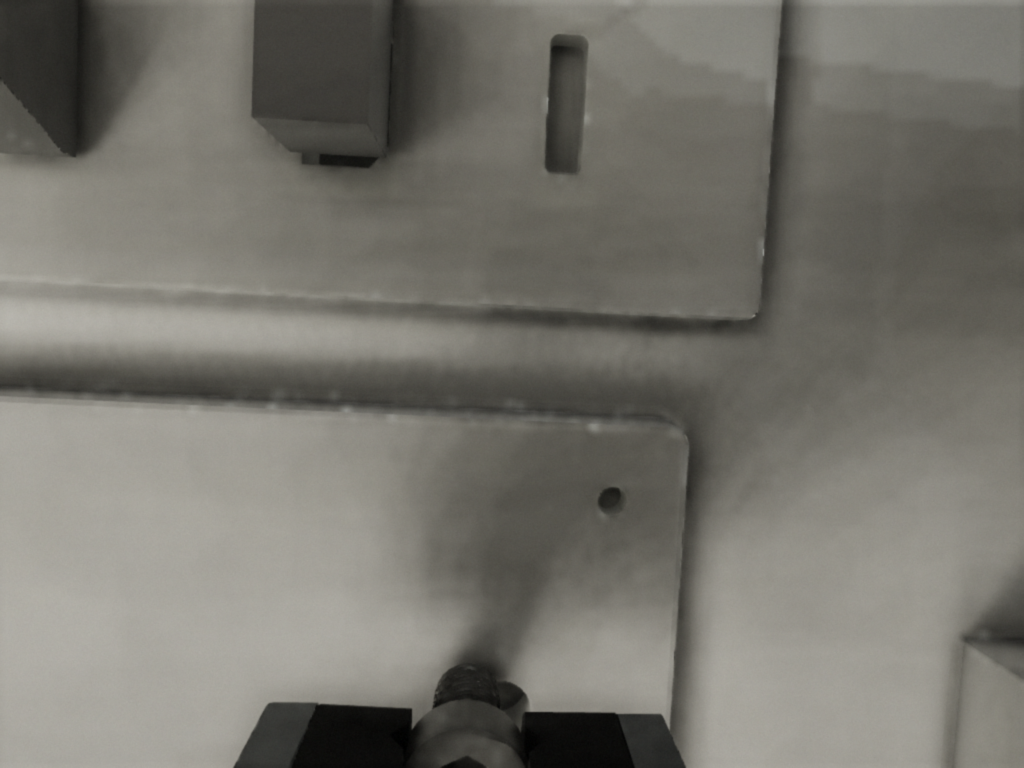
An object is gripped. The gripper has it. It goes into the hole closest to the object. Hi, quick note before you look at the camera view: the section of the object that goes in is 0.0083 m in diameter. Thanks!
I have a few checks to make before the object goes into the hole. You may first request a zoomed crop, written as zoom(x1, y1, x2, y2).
zoom(380, 548, 600, 768)
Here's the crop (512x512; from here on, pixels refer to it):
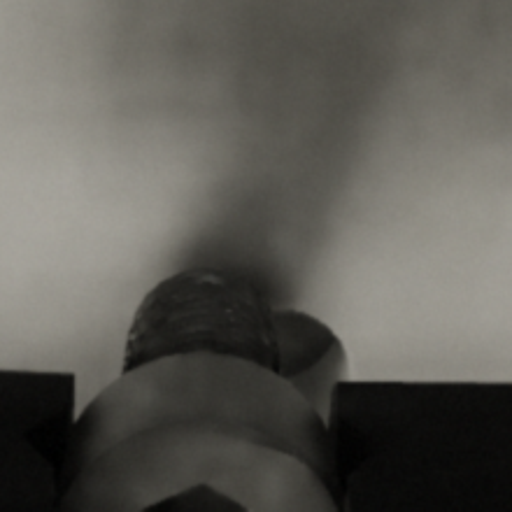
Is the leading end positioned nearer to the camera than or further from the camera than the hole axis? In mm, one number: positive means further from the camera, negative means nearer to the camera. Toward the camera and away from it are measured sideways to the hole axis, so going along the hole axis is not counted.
-4
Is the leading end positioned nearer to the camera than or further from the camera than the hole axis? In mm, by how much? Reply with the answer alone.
Nearer, 4 mm
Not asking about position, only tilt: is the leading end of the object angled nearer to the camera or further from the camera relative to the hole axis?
Further
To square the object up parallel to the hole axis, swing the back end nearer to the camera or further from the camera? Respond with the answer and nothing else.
Further
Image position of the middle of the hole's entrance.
[277, 382]
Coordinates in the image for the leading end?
[203, 340]
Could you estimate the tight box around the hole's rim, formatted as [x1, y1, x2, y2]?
[204, 310, 350, 453]
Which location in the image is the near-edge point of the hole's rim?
[276, 310]
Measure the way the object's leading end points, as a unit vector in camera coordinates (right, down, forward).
[-0.04, 0.04, 1.00]
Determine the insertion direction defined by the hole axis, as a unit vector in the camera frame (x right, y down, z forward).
[-0.04, -0.07, 1.00]
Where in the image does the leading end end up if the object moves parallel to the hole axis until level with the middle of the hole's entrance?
[203, 317]
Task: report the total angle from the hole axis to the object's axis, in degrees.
7°
